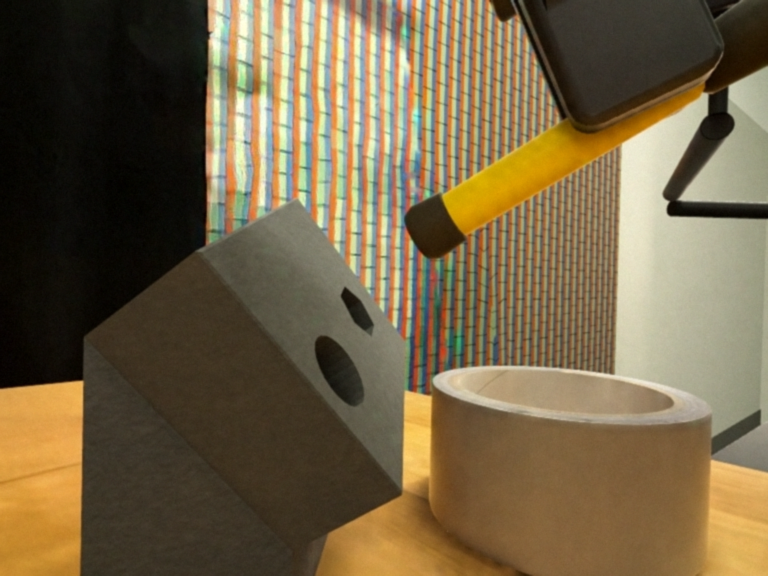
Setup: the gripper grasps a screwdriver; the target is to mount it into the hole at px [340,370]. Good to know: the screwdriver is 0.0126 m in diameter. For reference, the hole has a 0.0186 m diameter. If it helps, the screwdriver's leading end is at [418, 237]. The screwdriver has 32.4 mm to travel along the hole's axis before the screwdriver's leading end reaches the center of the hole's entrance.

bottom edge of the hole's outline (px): [362, 404]
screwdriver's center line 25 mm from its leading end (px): [527, 171]
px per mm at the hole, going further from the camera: 1.8
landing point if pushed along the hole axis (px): [300, 316]
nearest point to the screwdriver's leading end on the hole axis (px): [458, 297]
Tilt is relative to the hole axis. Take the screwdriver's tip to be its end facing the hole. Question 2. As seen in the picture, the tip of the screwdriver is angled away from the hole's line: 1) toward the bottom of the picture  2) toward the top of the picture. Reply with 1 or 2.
2
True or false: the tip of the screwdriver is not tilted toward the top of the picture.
False
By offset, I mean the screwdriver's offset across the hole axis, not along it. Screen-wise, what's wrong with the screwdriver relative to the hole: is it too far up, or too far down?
It's too far up on the screen.
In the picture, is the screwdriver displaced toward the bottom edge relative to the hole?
No
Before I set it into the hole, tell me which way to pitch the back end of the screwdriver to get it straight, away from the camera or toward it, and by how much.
Away from the camera by 9°
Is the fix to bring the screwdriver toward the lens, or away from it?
Away from the lens, 2.5 mm.
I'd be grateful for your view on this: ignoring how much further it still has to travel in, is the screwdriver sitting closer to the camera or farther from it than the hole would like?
closer
